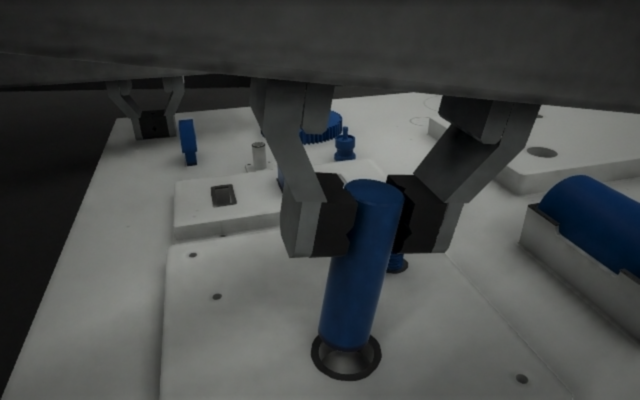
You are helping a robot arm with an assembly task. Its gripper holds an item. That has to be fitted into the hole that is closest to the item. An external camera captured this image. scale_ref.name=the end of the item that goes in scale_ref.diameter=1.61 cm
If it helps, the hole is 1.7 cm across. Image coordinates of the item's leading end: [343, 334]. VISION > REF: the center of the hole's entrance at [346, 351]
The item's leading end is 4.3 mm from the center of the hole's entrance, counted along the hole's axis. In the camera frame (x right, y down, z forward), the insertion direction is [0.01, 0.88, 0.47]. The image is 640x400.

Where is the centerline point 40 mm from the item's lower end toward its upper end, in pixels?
[367, 222]
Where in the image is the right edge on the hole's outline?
[374, 352]
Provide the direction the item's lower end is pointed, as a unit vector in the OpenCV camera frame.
[-0.14, 0.89, 0.43]
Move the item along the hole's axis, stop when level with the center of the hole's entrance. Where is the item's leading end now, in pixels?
[342, 344]
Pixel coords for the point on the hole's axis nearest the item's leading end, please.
[346, 341]
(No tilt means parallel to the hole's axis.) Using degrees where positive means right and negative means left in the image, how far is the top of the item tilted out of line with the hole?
9°
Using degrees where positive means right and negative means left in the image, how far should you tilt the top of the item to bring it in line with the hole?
-9°
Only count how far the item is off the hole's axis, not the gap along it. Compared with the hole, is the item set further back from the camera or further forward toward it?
Further back
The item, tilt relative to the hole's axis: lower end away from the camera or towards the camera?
towards
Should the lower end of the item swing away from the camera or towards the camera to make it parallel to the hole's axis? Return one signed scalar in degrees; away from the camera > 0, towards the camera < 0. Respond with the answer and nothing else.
3
